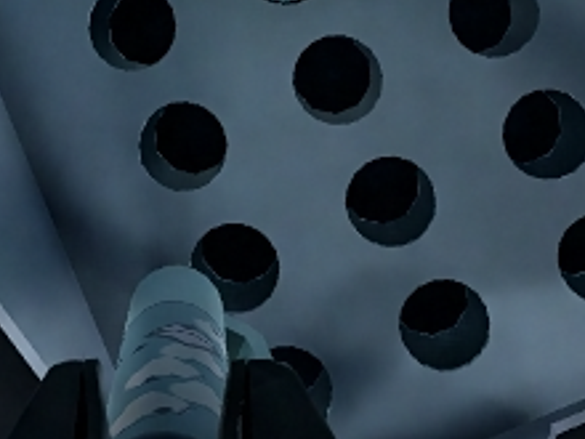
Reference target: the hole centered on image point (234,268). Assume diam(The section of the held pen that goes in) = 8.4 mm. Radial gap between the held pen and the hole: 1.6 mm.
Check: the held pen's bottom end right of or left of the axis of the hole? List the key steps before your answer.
Leading end at [177, 294], hole at [234, 268]
Gap along the axis ≈ 1.1 mm
Pushed straight in, it lands at [178, 293]
Its miss has a component of 56.2 px left
Scale that way ≈ 7.65 px/mm
Offset = 56.2 / 7.65 = 7.3 mm
Answer: left

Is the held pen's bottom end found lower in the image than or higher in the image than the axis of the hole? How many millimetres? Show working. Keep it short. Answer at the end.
Leading end at [177, 294], hole at [234, 268]
Gap along the axis ≈ 1.1 mm
Pushed straight in, it lands at [178, 293]
Its miss has a component of 25.5 px down in the image
Scale that way ≈ 7.76 px/mm
Offset = 25.5 / 7.76 = 3.3 mm
Answer: lower, 3.3 mm
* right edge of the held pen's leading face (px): [209, 294]
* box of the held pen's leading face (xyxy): [145, 262, 209, 327]
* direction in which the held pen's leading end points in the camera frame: [0.00, 0.07, 1.00]
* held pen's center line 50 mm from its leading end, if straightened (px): [130, 394]
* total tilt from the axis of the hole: 5°
